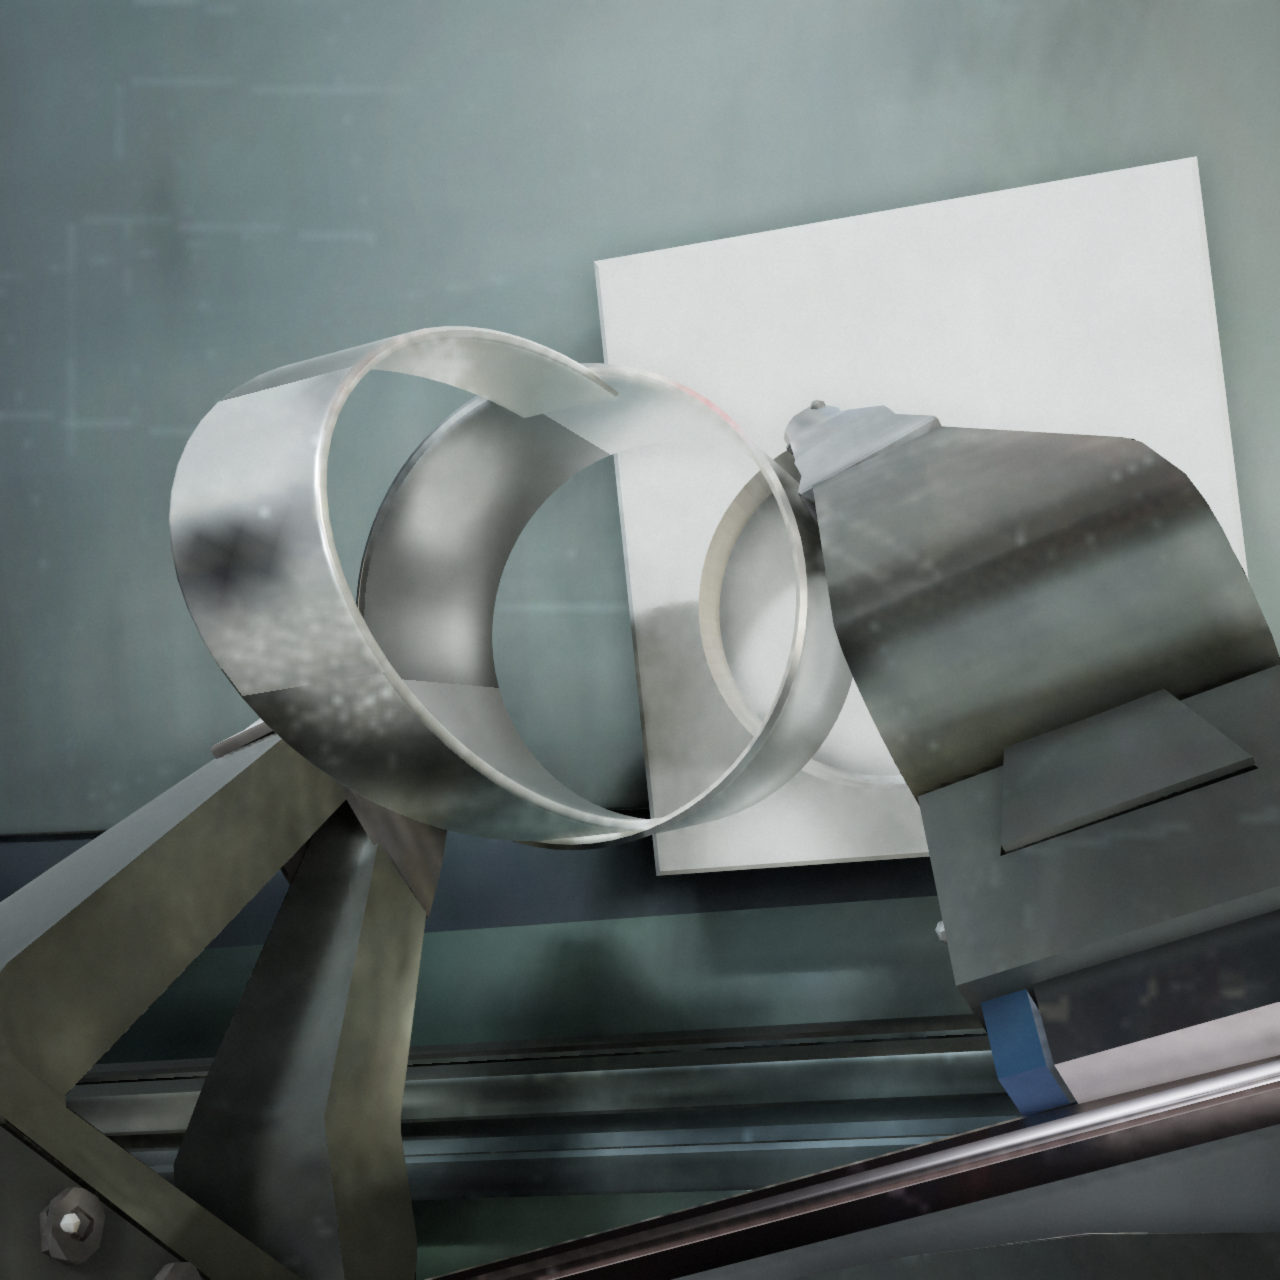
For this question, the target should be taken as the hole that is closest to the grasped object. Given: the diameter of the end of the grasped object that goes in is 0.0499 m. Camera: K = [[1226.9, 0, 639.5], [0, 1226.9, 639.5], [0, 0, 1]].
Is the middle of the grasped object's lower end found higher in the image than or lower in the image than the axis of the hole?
lower

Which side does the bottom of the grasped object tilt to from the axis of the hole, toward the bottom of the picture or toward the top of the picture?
down

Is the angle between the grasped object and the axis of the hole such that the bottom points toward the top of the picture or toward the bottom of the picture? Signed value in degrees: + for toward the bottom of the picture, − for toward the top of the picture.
3.3

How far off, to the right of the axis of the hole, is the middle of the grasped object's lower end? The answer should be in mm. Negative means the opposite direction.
-26.9

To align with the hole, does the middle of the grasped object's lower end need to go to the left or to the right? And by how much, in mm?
right, 26.9 mm

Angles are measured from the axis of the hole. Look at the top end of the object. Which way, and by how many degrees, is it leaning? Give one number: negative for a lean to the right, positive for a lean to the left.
+8.2°

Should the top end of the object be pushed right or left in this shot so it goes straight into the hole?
Right.
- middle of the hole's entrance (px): (880, 605)
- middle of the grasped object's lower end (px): (663, 628)
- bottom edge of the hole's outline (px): (881, 789)
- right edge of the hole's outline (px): (1074, 603)
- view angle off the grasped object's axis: 19.4 degrees
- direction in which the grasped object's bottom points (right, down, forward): [0.34, 0.08, 0.94]

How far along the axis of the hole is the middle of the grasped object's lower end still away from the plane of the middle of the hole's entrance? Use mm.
Can't tell exactly from nearly end-on: about 15 to 34 mm. A side view would help.
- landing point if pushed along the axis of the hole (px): (697, 634)
